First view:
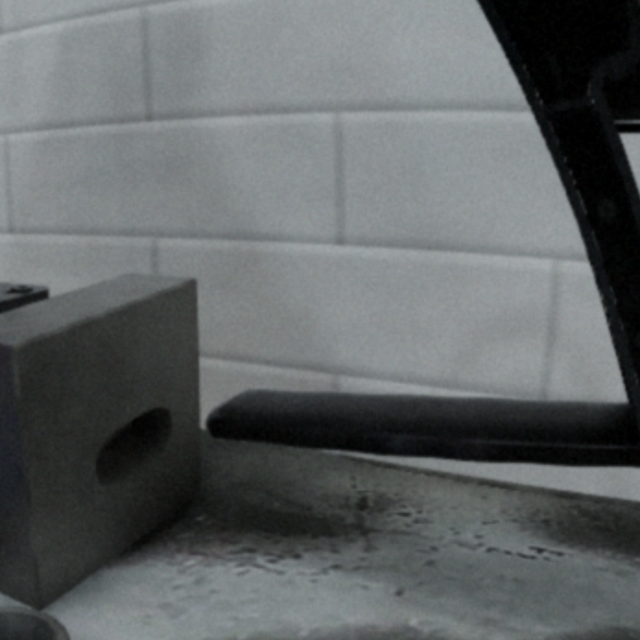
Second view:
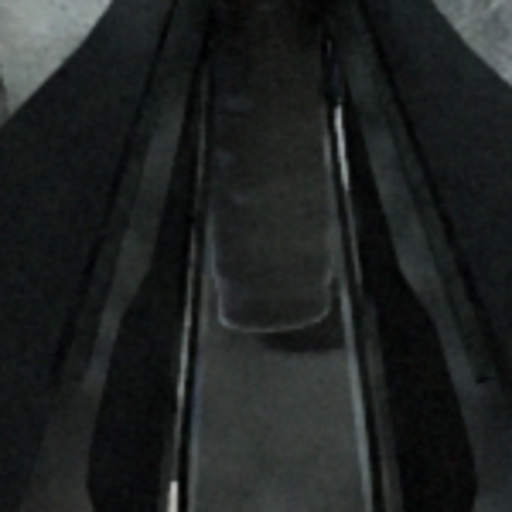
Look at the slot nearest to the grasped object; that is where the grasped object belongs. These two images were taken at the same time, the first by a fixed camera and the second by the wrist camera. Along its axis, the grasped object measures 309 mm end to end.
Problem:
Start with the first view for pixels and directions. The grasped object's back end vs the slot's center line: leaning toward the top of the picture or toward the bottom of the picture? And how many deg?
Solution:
5.7 deg up
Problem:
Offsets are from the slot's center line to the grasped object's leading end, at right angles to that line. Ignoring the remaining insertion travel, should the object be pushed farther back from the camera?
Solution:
No.
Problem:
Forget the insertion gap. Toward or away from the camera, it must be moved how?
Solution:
Toward the camera
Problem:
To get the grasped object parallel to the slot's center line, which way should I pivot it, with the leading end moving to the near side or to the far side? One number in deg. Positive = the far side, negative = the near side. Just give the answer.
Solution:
-1.5
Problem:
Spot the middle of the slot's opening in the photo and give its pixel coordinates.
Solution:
[136, 444]
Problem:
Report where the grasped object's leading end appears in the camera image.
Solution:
[223, 411]
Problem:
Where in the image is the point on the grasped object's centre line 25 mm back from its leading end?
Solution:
[344, 419]
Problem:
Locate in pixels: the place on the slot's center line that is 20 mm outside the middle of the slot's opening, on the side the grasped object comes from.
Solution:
[223, 466]
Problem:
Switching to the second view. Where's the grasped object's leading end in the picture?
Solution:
[274, 314]
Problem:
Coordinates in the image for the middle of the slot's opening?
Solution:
[315, 313]
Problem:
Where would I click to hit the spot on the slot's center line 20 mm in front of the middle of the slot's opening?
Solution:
[317, 250]
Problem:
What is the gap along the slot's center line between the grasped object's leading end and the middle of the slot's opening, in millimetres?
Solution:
15
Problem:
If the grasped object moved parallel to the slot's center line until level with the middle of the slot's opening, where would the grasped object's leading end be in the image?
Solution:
[274, 361]
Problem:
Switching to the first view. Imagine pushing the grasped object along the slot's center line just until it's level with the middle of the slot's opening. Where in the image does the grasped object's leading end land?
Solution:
[160, 399]
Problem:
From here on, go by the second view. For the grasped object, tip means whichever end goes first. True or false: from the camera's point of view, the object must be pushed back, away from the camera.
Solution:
True
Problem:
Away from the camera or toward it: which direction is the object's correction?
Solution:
Away from the camera.
